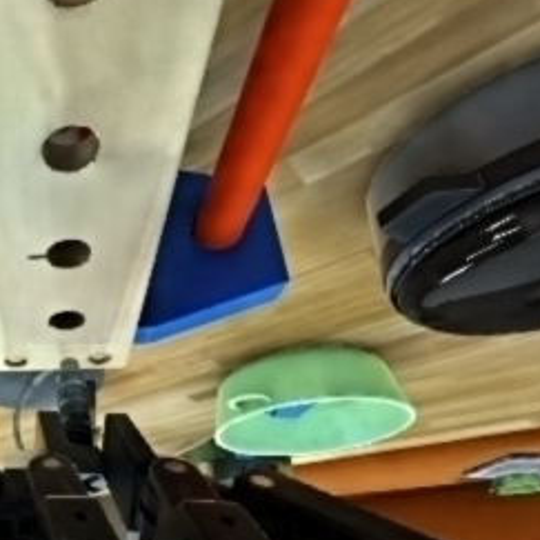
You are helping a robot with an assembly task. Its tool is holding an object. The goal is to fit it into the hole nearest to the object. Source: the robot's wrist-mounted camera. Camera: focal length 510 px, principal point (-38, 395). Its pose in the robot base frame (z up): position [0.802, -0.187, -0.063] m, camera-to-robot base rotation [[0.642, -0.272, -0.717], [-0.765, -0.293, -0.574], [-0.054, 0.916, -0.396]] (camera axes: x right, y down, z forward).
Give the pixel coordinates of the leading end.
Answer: (69, 363)
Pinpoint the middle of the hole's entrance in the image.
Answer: (66, 321)
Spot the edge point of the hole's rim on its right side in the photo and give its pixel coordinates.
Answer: (85, 320)
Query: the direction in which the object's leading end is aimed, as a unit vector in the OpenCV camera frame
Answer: [0.05, -0.81, 0.58]
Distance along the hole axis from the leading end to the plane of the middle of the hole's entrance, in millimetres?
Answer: 16.8 mm
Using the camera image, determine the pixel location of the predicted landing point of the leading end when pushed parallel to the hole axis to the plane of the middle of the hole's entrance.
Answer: (67, 325)
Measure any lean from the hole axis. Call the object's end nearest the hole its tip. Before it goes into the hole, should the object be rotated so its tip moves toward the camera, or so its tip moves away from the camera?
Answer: It should be rotated so its tip moves toward the camera.
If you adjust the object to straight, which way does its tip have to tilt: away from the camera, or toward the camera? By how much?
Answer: Toward the camera, 12 degrees
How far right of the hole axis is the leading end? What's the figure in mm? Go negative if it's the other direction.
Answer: 0.2
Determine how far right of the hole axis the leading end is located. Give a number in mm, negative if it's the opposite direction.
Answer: 0.2
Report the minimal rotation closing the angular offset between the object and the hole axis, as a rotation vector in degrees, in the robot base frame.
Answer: [8, -10, 0]
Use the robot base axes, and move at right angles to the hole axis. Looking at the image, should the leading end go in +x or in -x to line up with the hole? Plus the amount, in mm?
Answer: 1.9 mm +x
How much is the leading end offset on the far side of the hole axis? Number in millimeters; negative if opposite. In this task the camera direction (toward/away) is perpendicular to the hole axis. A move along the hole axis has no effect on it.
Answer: 3.4
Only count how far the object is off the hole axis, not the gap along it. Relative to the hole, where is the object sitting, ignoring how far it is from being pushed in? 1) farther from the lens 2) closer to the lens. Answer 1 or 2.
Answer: 1
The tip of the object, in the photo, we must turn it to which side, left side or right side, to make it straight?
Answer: right
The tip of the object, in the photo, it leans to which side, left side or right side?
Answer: left
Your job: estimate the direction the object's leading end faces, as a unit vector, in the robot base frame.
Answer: [-0.17, -0.13, -0.98]
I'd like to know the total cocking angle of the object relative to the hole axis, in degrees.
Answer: 12
